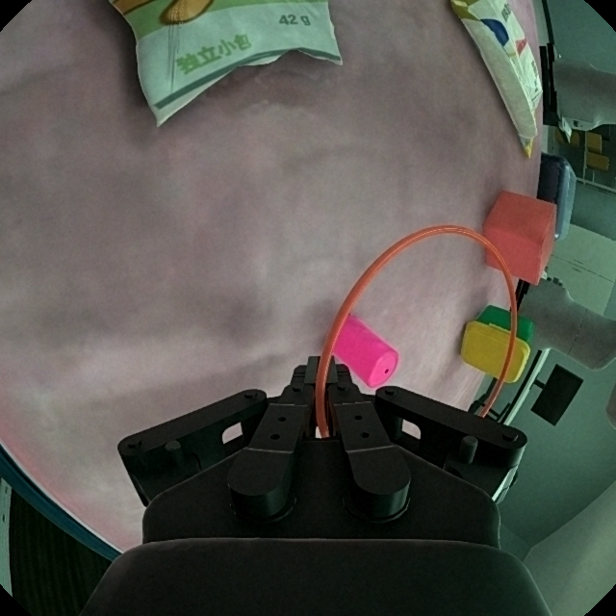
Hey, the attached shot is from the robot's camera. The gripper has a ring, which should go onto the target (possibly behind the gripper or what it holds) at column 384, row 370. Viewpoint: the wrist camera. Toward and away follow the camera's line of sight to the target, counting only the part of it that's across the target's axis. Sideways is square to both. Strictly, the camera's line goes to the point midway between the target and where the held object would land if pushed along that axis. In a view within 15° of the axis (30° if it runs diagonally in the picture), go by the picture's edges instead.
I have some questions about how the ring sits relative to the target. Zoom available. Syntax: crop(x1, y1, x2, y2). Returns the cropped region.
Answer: crop(190, 190, 560, 560)
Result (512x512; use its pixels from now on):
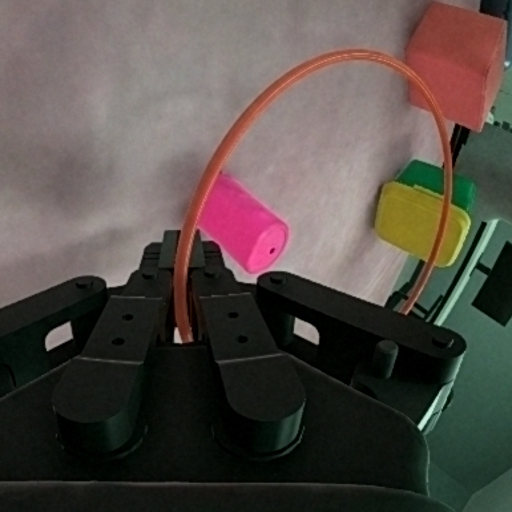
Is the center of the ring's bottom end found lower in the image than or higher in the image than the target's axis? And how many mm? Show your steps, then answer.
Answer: Leading end at x=348, y=244, target at x=268, y=249
Gap along the axis ≈ 32.5 mm
Pushed straight on, it lands at x=288, y=206
Its miss has a component of 47.3 px up in the image
Scale that way ≈ 2.31 px/mm
Offset = 47.3 / 2.31 = 20.5 mm
Answer: higher, 20.5 mm
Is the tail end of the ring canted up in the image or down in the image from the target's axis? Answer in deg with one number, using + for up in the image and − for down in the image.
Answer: 3
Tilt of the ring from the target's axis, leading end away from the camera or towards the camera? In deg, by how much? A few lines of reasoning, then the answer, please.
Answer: If it were straight, the ring would be seen about 71° from end-on
It's seen about 52° from end-on
Its tail end leans 71 - 52 = 19° towards the camera, so its leading end points away from the camera
Answer: away, 19°
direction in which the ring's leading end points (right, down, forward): [-0.33, -0.20, 0.92]
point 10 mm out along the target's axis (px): x=284, y=261
